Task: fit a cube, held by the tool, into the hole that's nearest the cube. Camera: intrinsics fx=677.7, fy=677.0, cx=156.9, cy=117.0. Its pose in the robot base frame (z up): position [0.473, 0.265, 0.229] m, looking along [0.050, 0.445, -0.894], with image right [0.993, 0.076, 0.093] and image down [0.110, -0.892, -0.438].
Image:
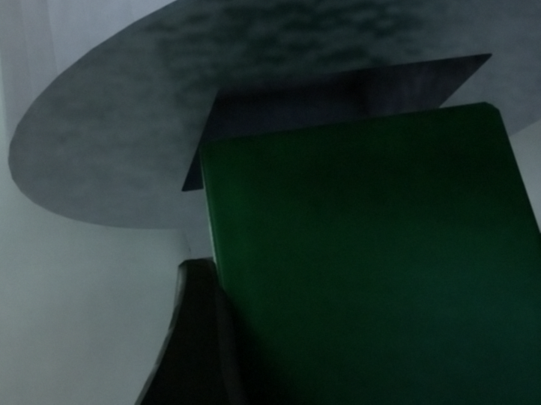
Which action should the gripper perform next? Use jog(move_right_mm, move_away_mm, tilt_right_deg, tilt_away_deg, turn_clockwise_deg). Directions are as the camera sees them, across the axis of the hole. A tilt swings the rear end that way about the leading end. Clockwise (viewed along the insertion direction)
jog(0.2, 4.9, 5, -1, 11)
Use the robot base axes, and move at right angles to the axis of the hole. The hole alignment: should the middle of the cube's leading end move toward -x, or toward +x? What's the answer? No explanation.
+x
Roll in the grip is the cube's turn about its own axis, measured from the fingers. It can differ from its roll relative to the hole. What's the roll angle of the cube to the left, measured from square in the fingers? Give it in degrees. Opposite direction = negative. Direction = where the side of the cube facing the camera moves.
8.9
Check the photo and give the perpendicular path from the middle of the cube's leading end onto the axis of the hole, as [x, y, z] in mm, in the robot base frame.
[2.1, 0.6, -4.4]
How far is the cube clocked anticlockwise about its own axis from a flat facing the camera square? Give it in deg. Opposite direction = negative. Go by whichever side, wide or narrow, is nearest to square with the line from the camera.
-11.1
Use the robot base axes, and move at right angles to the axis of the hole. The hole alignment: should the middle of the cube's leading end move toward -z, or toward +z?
-z
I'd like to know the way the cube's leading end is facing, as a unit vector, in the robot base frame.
[-0.20, 0.98, 0.05]
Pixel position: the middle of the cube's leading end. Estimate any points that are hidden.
(326, 164)
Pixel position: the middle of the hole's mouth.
(316, 131)
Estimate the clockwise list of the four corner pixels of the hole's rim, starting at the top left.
(219, 86), (495, 52), (382, 162), (180, 192)
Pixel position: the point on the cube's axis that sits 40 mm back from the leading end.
(373, 378)
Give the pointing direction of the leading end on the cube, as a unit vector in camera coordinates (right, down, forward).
[-0.11, -0.92, 0.38]
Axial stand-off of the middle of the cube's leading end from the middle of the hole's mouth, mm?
9.1 mm
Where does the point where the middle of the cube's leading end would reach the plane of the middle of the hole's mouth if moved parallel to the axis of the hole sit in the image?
(313, 124)
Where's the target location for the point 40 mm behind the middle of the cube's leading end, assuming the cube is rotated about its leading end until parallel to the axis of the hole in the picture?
(392, 375)
